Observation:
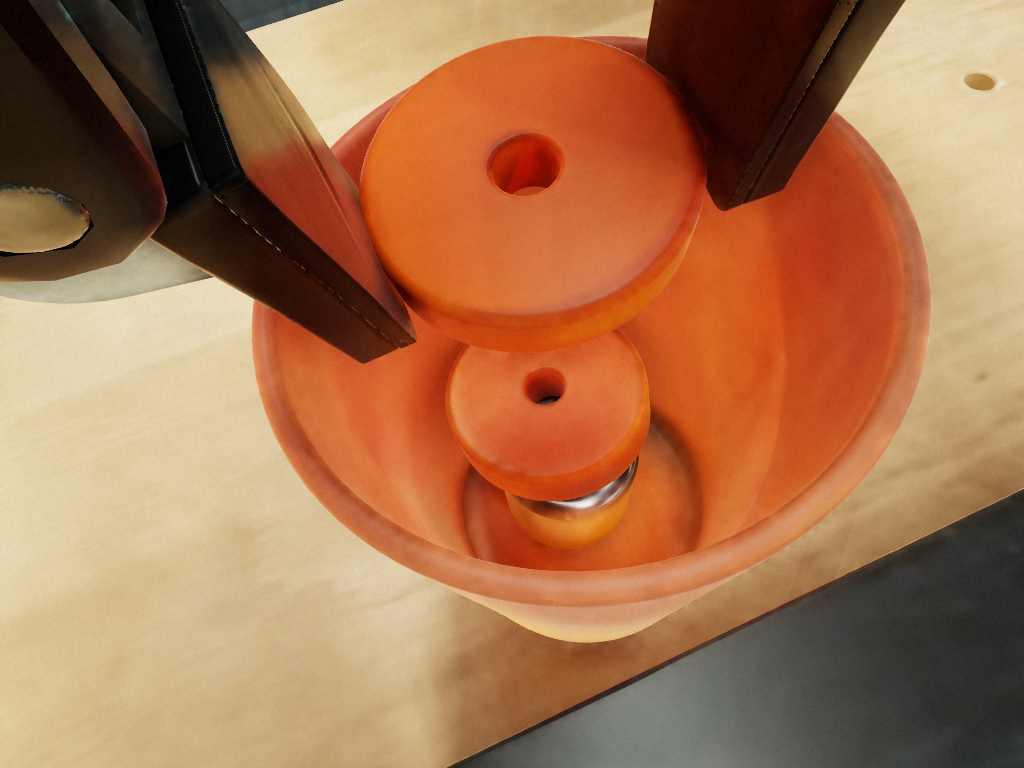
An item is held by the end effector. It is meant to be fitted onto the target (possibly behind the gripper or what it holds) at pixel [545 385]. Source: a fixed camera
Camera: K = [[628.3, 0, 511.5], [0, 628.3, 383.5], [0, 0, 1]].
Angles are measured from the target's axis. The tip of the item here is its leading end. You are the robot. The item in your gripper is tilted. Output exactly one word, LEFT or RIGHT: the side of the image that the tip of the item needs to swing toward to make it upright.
LEFT

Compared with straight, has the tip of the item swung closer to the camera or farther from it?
farther

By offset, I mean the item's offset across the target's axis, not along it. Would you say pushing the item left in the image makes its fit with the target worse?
No

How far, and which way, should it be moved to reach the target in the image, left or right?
1 mm left

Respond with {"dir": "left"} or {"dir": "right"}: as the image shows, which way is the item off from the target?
{"dir": "right"}
